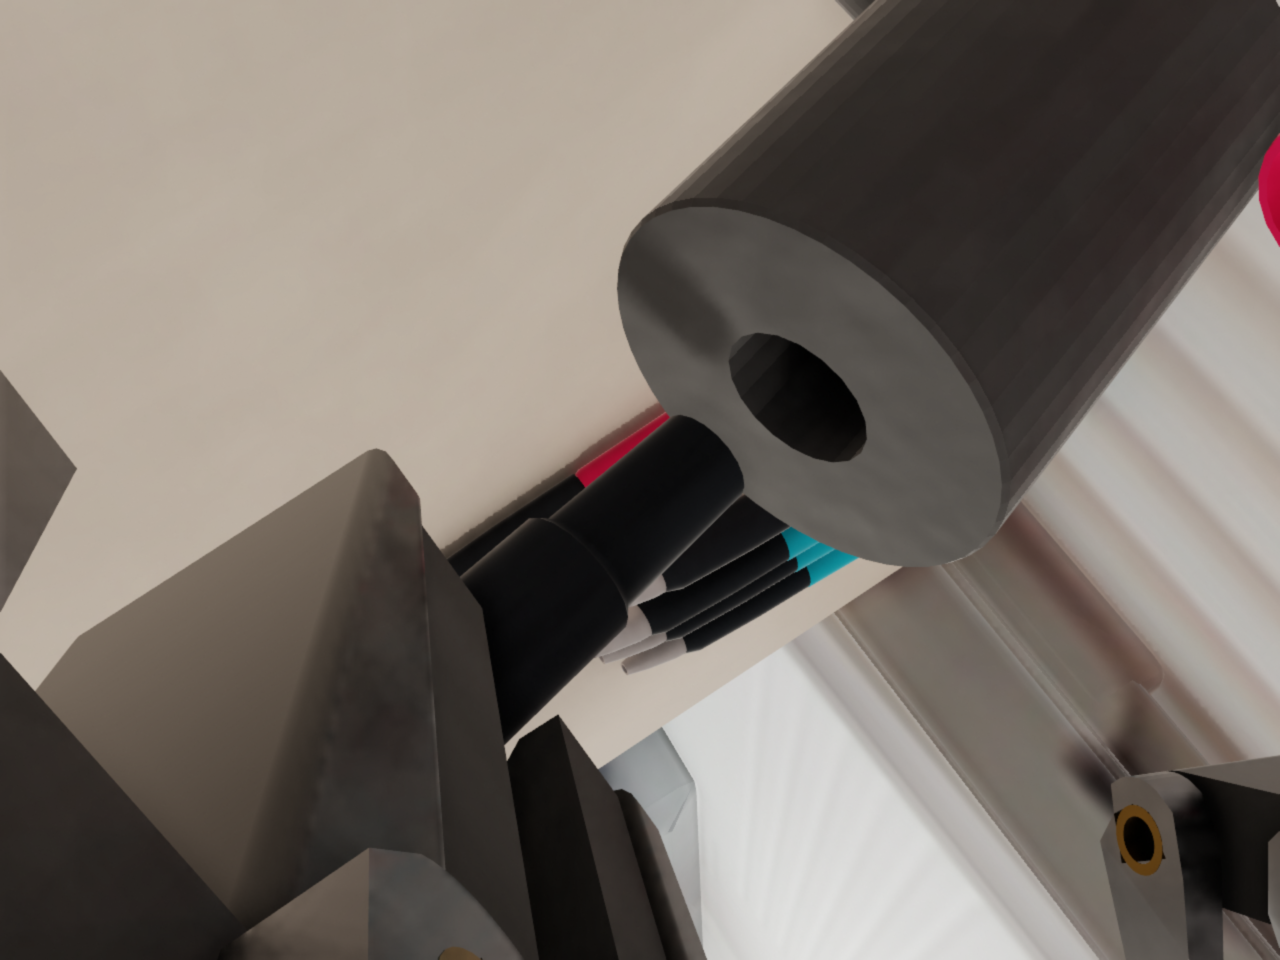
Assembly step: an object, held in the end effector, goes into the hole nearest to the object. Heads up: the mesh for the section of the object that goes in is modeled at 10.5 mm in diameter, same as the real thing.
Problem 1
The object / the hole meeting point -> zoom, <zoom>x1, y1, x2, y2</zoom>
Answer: <zoom>400, 200, 1010, 810</zoom>
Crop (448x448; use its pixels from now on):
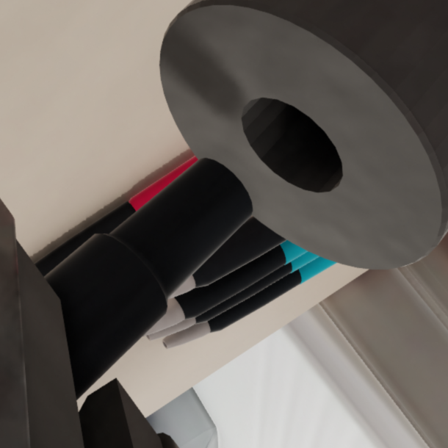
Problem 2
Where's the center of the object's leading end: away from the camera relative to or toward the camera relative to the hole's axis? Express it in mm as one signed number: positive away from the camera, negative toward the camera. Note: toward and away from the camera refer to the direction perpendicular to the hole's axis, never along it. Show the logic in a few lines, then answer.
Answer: Leading end at (223, 189), hole at (290, 146)
Gap along the axis ≈ 8.1 mm
Pushed straight in, it lands at (269, 139)
Its miss has a component of 9.2 px away from the camera
Scale that way ≈ 4.99 px/mm
Offset = 9.2 / 4.99 = 1.8 mm
Answer: 1.8
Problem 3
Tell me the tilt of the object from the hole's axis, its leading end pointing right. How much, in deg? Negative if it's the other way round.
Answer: 5
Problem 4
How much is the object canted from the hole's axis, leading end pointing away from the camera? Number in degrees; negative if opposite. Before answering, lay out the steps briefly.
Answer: If it were straight, the object would be seen about 63° from end-on
It's seen about 62° from end-on
Its rear end leans 63 - 62 = 1° toward the camera, so its leading end points away from the camera
Answer: 1
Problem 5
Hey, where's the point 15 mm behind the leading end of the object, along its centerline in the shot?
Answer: (121, 281)
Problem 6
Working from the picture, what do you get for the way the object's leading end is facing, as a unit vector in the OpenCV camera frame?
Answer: [0.68, -0.60, 0.43]
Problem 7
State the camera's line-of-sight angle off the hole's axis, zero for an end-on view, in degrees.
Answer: 58
